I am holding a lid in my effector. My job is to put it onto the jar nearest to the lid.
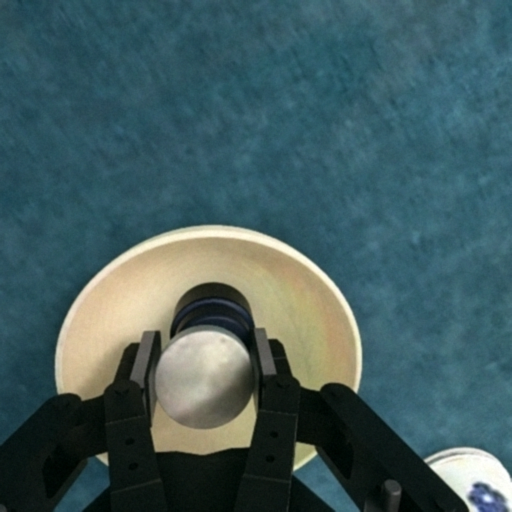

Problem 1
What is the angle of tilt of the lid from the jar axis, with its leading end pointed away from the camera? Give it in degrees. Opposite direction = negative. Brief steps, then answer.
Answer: If it were straight, the lid would be seen about 33° from end-on
It's seen about 18° from end-on
Its back end leans 33 - 18 = 15° nearer to the camera, so its leading end points further from the camera
Answer: 15

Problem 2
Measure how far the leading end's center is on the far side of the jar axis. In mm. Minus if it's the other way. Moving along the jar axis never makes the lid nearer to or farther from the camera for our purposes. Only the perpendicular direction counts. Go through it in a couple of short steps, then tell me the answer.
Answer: Leading end at [205, 371], jar at [213, 350]
Gap along the axis ≈ 7.5 mm
Pushed straight on, it lands at [205, 361]
Its miss has a component of 10.9 px further from the camera
Scale that way ≈ 1.99 px/mm
Offset = 10.9 / 1.99 = 5.5 mm
Answer: 5.5

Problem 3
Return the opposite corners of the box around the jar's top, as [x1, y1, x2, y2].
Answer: [174, 315, 252, 383]

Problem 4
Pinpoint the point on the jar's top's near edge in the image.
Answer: [213, 315]

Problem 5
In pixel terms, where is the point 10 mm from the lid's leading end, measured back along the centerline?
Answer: [204, 378]

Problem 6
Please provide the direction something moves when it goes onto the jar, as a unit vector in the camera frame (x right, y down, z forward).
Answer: [-0.10, -0.32, 0.94]

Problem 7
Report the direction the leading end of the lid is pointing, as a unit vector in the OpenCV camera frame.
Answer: [-0.10, -0.05, 0.99]
